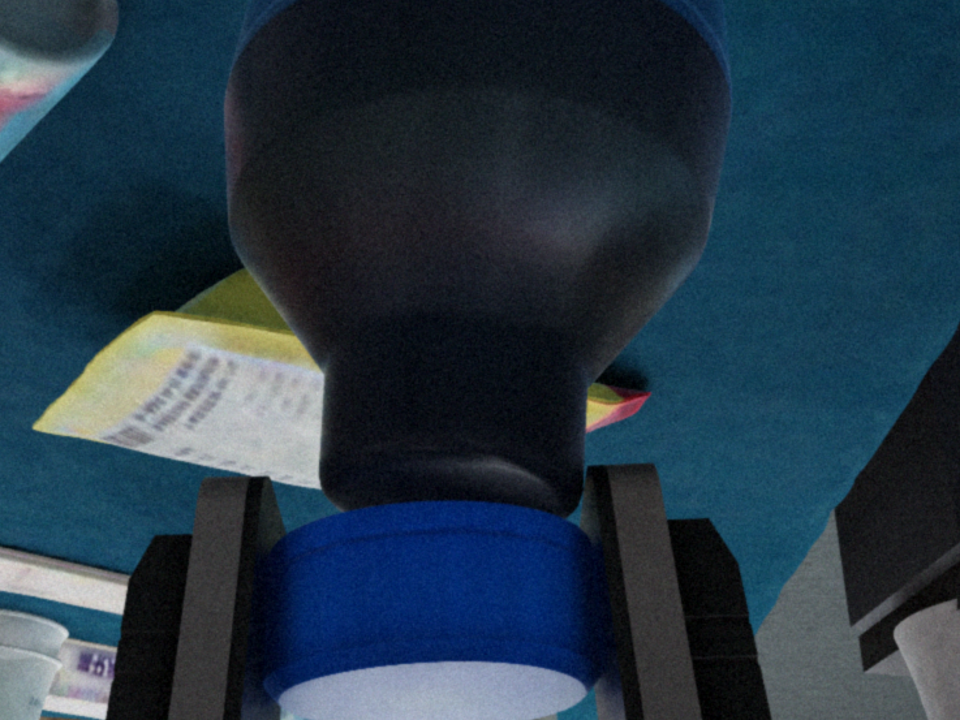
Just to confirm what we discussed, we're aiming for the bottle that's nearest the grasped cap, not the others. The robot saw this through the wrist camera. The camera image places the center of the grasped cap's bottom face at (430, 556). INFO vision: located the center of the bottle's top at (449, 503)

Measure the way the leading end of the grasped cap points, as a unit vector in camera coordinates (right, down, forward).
[-0.02, -0.84, 0.55]
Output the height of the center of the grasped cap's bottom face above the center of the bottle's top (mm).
4 mm
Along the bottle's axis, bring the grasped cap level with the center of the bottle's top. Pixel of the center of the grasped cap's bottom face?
(431, 522)
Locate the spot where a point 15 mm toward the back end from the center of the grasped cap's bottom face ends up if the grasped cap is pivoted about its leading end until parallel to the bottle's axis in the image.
(421, 701)
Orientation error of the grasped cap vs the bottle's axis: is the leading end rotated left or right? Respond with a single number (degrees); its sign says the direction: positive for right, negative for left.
-5
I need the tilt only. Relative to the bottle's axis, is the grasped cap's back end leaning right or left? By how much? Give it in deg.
Right, 5 deg
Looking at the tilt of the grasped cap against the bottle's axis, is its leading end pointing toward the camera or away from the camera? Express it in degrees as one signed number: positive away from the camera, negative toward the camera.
1
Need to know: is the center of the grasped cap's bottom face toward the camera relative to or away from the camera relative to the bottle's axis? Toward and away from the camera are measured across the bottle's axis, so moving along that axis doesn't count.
Away
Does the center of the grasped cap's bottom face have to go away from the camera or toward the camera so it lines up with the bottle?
Toward
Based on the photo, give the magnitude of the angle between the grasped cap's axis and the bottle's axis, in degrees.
5 deg
